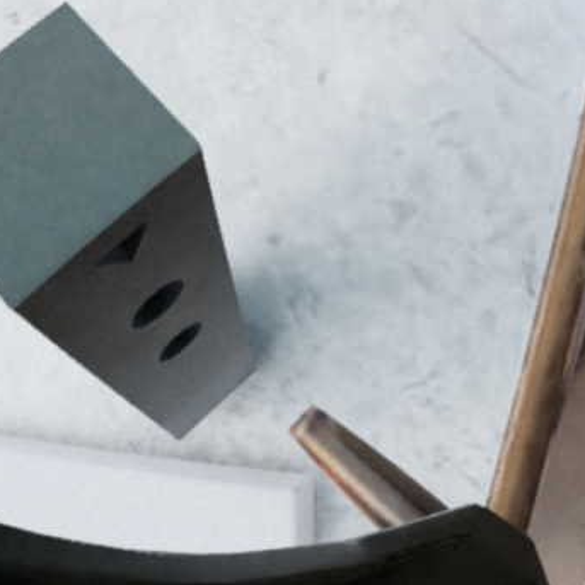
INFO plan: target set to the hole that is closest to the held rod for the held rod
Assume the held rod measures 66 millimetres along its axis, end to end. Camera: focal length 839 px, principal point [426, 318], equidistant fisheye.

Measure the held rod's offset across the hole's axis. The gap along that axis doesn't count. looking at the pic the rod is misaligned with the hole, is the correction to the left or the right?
to the left
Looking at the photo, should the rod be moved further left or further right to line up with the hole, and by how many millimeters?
Further left, 4 mm
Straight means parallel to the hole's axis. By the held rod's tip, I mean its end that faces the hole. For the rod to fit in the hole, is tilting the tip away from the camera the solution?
Yes
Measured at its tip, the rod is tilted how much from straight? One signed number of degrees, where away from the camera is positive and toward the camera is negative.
-7°
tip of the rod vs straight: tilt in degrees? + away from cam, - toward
-7°
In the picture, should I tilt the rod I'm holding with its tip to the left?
No
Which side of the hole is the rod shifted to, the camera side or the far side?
The camera side, 2 mm.
